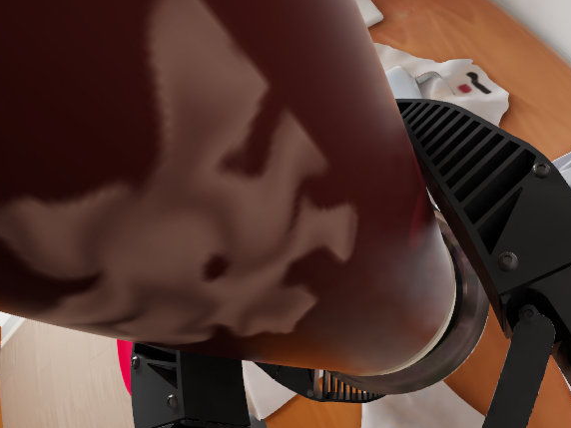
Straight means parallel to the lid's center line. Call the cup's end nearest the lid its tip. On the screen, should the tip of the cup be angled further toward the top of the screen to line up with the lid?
Yes
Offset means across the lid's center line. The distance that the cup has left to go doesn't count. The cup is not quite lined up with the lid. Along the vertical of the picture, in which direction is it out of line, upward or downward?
Downward
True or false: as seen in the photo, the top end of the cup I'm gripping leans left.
True
